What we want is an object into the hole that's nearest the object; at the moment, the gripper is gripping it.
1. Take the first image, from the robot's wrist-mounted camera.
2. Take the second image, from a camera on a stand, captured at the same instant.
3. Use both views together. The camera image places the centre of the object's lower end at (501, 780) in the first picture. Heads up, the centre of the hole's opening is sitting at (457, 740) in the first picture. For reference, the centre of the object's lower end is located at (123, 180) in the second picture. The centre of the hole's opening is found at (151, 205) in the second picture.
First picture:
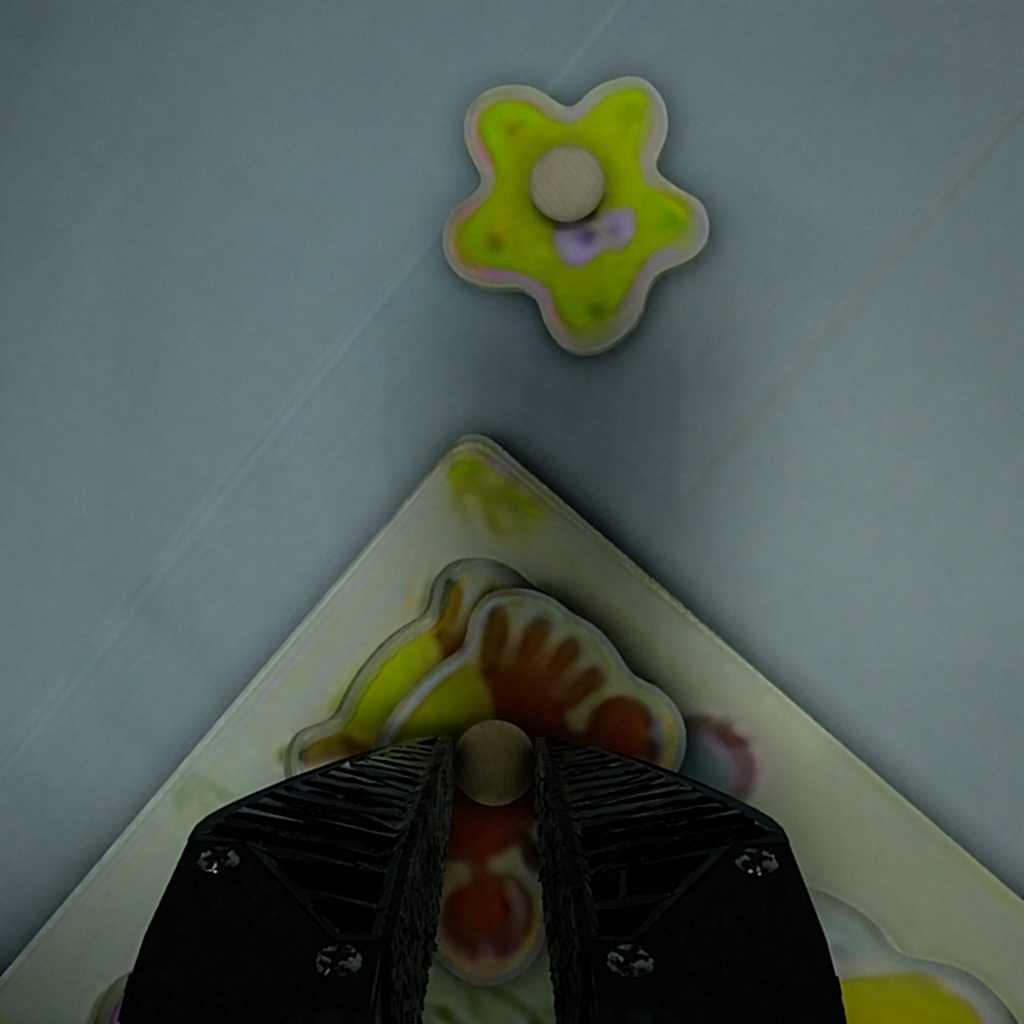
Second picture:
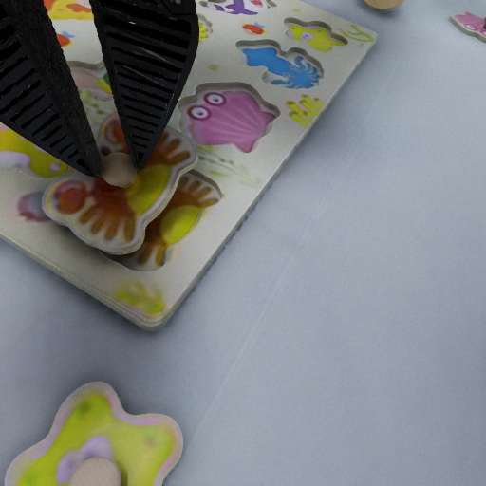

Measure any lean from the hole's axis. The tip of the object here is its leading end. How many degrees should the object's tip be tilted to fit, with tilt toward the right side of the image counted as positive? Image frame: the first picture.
10°
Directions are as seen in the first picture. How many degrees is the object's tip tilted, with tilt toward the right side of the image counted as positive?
-10°
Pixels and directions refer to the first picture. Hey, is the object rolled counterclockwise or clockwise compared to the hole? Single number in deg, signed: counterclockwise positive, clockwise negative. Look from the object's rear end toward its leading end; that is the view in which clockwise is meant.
4
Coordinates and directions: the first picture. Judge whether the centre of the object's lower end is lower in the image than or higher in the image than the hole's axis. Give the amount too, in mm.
4.7 mm lower
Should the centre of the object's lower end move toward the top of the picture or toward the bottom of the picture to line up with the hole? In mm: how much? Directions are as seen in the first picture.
4.7 mm up
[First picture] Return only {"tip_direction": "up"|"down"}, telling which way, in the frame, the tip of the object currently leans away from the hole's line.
{"tip_direction": "down"}
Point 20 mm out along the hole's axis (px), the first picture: (432, 758)
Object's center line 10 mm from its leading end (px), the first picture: (501, 777)
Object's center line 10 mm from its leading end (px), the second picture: (116, 166)
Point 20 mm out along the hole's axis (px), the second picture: (148, 172)
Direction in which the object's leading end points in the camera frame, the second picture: [-0.04, 0.33, 0.94]
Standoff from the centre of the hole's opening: 11.5 mm
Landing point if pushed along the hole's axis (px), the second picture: (127, 198)
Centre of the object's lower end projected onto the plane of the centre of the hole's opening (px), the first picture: (512, 768)
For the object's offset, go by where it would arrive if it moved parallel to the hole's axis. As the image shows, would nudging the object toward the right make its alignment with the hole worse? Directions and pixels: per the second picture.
No
